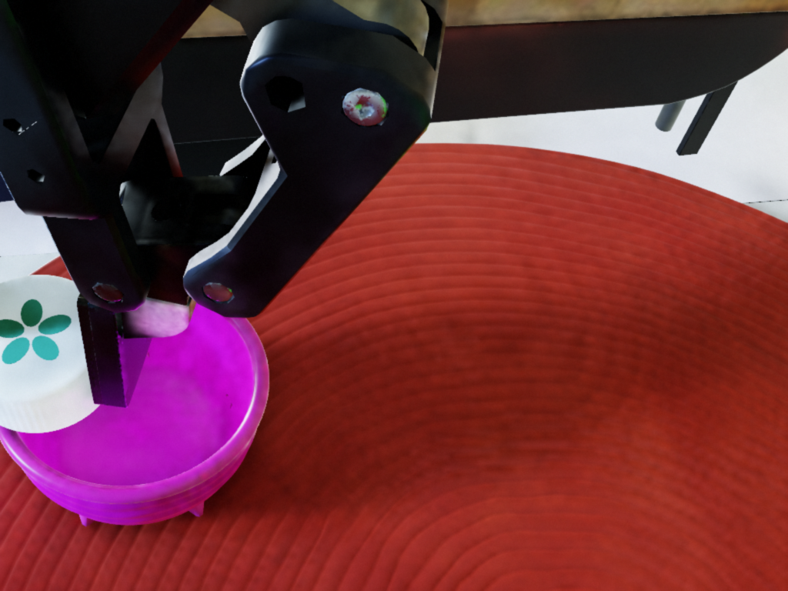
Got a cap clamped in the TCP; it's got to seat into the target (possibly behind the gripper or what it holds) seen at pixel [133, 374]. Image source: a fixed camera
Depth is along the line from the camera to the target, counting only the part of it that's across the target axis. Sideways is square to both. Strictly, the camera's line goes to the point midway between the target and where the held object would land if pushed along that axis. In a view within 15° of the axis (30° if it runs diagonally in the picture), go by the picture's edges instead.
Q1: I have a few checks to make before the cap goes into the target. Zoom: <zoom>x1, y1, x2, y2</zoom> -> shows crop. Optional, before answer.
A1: <zoom>0, 200, 380, 580</zoom>
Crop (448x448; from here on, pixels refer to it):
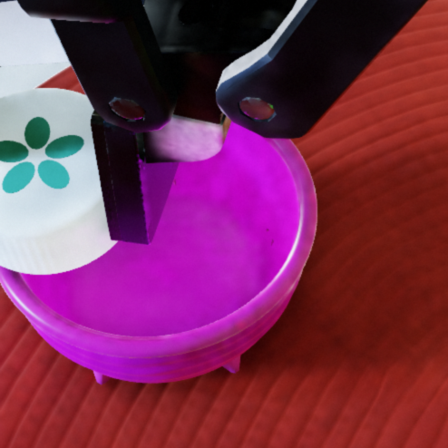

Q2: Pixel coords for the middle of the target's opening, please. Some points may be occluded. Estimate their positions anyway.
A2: (156, 205)

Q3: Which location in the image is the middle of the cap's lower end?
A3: (53, 201)

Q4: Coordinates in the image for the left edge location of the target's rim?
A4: (3, 237)

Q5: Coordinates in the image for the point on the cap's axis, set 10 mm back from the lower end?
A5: (43, 174)

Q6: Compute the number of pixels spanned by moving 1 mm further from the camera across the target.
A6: 4.4

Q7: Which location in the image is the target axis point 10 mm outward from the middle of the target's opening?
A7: (152, 174)

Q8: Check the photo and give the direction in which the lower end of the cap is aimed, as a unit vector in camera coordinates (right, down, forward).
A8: [-0.13, 0.55, 0.83]

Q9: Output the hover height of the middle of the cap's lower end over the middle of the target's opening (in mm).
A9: 2.9

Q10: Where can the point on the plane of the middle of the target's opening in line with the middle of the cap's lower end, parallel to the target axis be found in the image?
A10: (56, 210)

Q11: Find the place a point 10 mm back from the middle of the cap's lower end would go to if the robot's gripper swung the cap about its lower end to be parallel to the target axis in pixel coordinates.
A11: (45, 169)

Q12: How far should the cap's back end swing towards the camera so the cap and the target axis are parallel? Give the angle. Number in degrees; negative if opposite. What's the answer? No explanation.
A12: -5

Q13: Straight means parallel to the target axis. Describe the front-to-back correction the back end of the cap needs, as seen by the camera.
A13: Leaning away from the camera

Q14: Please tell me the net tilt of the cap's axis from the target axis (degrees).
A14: 5
